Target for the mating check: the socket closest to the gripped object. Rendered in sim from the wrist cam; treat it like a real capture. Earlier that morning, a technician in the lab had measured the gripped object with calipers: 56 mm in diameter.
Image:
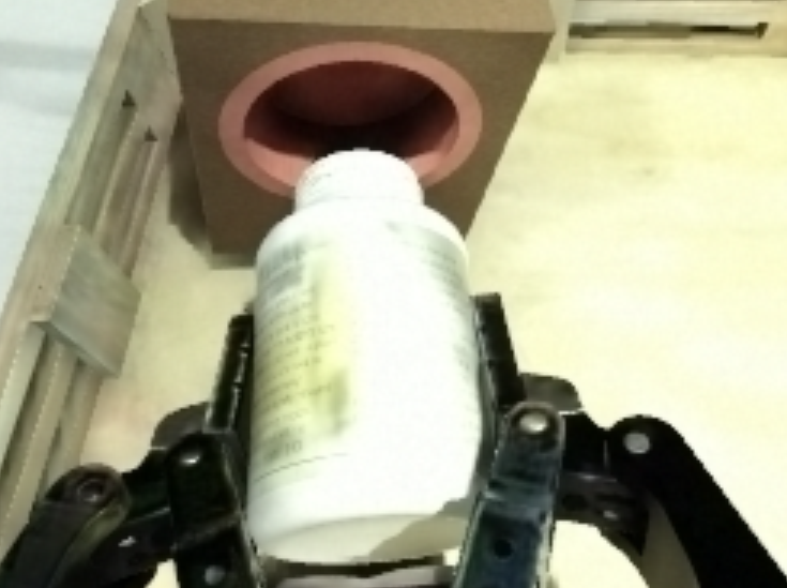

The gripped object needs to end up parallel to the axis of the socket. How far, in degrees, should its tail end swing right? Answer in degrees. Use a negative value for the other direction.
+1
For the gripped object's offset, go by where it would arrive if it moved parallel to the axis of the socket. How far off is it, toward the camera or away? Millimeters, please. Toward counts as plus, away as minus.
-21.6 mm
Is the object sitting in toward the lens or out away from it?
out
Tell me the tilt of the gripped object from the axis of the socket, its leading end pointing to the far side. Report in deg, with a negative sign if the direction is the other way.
+5
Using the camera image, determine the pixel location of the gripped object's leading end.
(358, 188)
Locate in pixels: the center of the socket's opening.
(352, 136)
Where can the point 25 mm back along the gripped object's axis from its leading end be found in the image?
(362, 262)
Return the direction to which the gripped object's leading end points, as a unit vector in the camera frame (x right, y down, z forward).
[-0.08, -0.82, 0.57]
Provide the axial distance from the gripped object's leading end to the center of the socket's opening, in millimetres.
2.5 mm
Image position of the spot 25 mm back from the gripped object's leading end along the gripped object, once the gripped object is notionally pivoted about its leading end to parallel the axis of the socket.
(363, 266)
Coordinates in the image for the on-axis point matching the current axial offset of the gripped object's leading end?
(353, 143)
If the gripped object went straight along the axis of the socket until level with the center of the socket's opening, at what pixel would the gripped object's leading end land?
(357, 181)
